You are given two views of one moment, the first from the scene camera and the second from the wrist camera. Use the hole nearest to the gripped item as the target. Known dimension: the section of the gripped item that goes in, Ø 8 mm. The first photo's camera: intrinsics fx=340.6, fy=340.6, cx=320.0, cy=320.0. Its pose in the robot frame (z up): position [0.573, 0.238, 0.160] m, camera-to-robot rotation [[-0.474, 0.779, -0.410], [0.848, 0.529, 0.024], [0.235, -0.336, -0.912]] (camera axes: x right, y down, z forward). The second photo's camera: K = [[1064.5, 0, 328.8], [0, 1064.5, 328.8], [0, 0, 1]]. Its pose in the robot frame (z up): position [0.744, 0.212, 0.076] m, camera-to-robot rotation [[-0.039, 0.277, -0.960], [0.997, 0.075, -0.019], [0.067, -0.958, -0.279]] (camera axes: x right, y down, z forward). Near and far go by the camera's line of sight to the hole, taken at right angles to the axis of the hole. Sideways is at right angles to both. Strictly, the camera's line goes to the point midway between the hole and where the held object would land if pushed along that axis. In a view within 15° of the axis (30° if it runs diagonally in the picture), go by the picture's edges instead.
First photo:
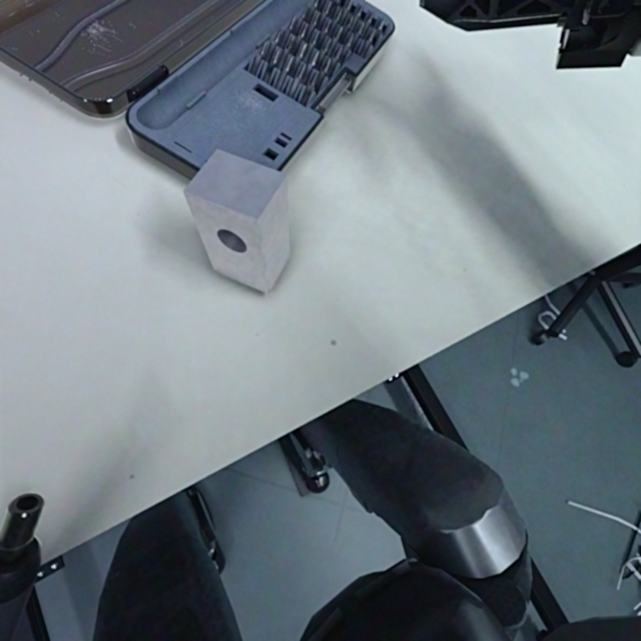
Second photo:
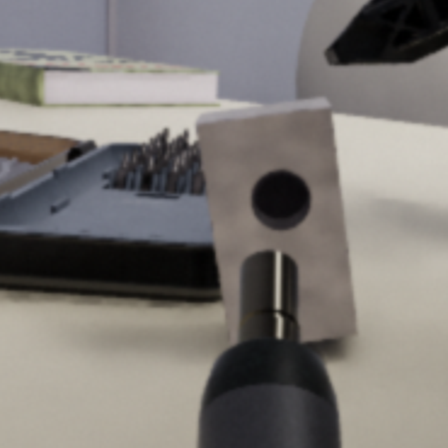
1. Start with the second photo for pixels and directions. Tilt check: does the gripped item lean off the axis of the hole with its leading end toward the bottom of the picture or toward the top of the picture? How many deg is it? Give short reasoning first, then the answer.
Leading end at (268, 268)
20 mm back along its center line: (269, 392)
If it were straight, that would be at (270, 309)
The difference has a component of 92.3 px toward the bottom of the picture
At about 8.34 px/mm, that's 92.3 / 8.34 = 11.1 mm
Its tail end leans asin(11.1 / 20) = 34° that way, so its leading end points toward the top of the picture
Answer: 34 degrees up
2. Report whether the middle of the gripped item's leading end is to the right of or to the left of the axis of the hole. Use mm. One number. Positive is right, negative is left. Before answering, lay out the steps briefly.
Leading end at (268, 268), hole at (281, 200)
Gap along the axis ≈ 101.8 mm
Pushed straight in, it lands at (265, 163)
Its miss has a component of 15.3 px left
Scale that way ≈ 4.51 px/mm
Offset = 15.3 / 4.51 = 3.4 mm
Answer: -3.4
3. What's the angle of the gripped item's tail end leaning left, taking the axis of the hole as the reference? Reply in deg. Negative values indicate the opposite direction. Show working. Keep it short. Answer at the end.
Leading end at (268, 268)
20 mm back along its center line: (269, 392)
If it were straight, that would be at (270, 309)
The difference has a component of 2.5 px left
At about 8.76 px/mm, that's 2.5 / 8.76 = 0.3 mm
Its tail end leans asin(0.3 / 20) = 1° that way, so its leading end points right
Answer: 1
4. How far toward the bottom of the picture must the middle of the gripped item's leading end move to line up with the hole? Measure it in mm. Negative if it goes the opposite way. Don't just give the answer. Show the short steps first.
Leading end at (268, 268), hole at (281, 200)
Gap along the axis ≈ 101.8 mm
Pushed straight in, it lands at (265, 163)
Its miss has a component of 37.4 px toward the top of the picture
Scale that way ≈ 4.49 px/mm
Offset = 37.4 / 4.49 = 8.3 mm
Answer: 8.3
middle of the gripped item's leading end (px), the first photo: (27, 503)
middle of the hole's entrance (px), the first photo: (232, 241)
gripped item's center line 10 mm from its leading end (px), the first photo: (16, 532)
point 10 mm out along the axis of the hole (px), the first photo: (219, 260)
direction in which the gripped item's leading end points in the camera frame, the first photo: [0.43, -0.89, -0.17]
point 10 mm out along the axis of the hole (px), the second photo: (281, 208)
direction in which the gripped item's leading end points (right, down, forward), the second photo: [-0.04, -0.77, 0.64]
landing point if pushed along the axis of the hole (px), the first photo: (222, 225)
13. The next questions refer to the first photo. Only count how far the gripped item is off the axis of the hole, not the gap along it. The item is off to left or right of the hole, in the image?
Left
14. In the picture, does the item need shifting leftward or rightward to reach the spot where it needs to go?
It needs shifting rightward.
